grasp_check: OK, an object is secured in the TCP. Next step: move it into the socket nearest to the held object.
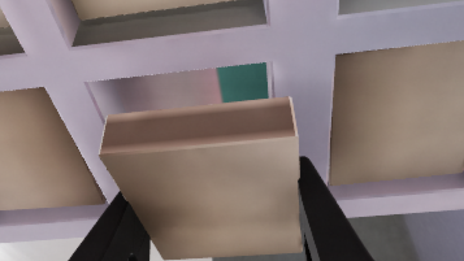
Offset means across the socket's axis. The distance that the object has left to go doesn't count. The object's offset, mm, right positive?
4.6 mm

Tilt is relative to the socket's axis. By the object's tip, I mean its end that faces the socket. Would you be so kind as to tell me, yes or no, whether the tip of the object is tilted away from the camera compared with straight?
No

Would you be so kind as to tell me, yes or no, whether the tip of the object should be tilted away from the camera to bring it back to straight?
Yes

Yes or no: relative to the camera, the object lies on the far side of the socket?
No

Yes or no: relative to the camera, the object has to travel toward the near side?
No
